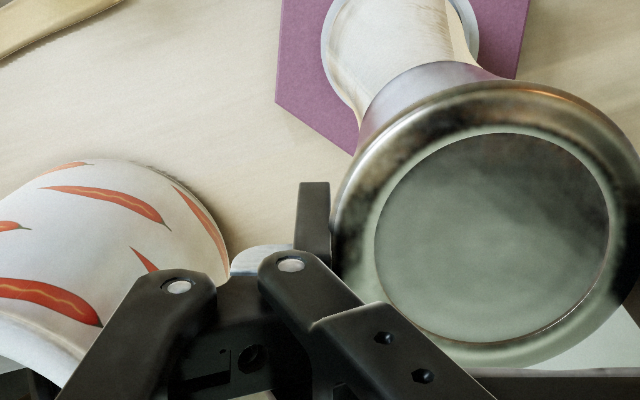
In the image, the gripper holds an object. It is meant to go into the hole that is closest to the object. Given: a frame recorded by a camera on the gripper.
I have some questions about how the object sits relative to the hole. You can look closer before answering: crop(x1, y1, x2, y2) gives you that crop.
crop(220, 0, 580, 360)
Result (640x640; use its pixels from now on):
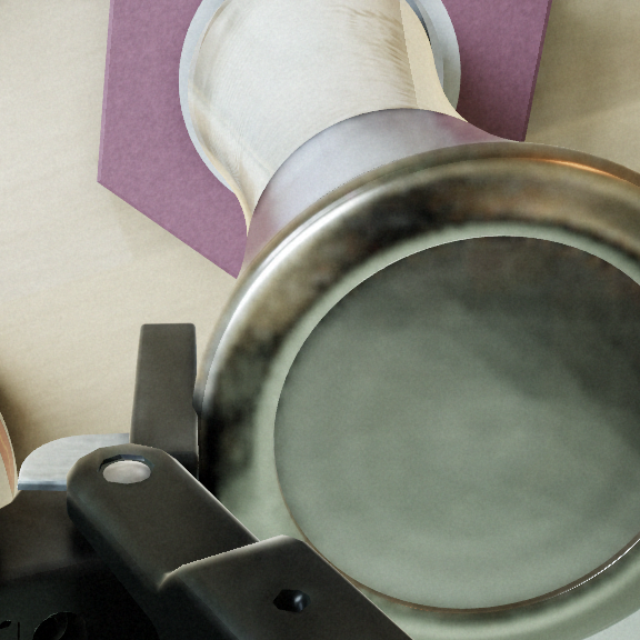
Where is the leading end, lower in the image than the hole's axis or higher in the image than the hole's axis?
Lower
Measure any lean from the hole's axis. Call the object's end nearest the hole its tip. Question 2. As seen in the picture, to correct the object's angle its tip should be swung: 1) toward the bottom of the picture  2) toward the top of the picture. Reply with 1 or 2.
1
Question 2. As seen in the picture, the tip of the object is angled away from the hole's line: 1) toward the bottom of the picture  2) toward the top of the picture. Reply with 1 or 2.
2
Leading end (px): [310, 89]
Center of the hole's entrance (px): [318, 82]
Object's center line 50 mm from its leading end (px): [334, 137]
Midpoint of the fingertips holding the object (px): [424, 369]
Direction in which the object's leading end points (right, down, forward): [0.00, -0.40, 0.92]
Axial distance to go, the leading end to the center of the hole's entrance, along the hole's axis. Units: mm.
Unclear from nearly end-on: probably 0 to 9 mm. A look from the side would settle it.
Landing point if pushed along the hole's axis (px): [309, 87]
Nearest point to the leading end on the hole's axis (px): [320, 84]
